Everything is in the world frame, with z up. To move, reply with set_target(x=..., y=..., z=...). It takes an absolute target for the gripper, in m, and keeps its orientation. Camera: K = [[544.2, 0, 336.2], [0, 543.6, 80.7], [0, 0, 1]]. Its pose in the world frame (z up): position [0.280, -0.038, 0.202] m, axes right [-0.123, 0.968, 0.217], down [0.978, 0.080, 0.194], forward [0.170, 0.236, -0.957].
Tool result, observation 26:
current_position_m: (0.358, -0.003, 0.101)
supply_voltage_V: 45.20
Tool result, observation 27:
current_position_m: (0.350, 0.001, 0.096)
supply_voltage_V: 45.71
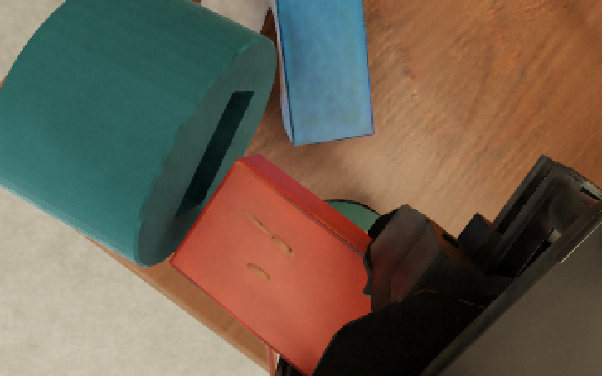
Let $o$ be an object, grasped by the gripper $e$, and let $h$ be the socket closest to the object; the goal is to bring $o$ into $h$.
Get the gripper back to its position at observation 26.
set_target(x=0.358, y=-0.003, z=0.101)
